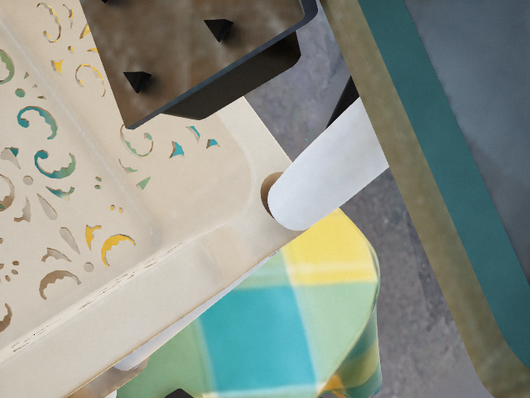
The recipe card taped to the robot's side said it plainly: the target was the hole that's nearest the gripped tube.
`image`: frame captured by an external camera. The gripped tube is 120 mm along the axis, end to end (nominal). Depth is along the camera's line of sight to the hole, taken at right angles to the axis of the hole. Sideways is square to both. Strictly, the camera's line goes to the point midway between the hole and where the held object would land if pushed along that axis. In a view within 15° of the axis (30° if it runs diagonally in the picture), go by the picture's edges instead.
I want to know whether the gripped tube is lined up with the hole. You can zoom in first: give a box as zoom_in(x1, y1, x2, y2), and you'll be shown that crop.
zoom_in(180, 110, 410, 340)
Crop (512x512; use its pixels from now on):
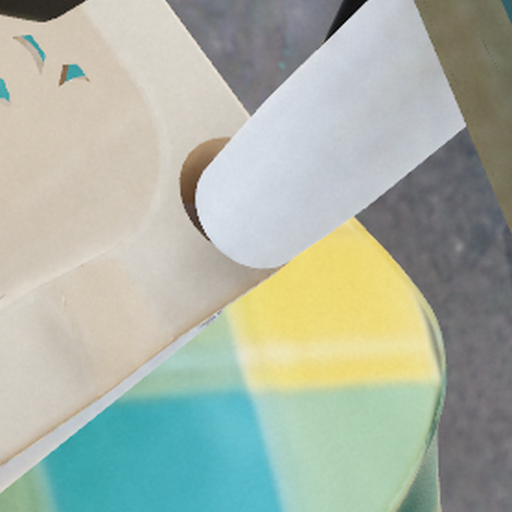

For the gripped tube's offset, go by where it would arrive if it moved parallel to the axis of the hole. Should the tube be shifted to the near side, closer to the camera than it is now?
No

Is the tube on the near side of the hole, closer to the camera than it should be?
Yes

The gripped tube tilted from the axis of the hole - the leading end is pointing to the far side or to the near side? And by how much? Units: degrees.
1 degree to the far side
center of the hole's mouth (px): [237, 197]
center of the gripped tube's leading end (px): [250, 211]
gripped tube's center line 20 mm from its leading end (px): [328, 142]
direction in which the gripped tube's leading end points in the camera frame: [-0.43, 0.40, 0.81]
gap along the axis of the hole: 8.0 mm
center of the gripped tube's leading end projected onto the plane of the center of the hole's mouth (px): [220, 237]
